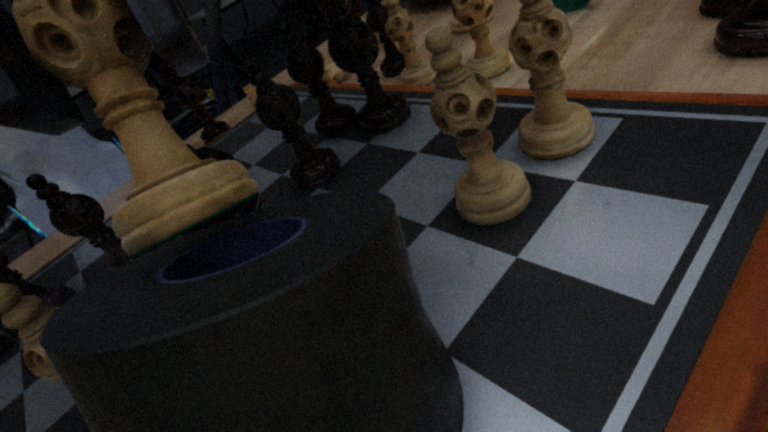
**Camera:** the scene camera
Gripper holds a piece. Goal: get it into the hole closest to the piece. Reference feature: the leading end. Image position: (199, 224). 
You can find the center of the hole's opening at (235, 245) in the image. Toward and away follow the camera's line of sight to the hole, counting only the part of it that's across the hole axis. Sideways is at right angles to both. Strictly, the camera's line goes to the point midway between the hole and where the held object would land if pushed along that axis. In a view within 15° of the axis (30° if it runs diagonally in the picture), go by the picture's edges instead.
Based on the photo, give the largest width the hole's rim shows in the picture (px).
149 px
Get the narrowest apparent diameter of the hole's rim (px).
32 px
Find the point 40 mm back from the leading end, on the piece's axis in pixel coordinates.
(92, 47)
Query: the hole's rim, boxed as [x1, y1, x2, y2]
[162, 219, 301, 280]
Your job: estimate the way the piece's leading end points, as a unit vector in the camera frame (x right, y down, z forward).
[0.44, 0.88, 0.19]
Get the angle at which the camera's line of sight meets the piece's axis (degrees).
90°
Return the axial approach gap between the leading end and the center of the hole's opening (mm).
7 mm
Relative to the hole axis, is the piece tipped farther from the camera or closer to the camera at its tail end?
Farther
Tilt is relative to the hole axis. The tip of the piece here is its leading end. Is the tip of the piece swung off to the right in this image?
Yes.
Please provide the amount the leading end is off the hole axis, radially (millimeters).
5 mm
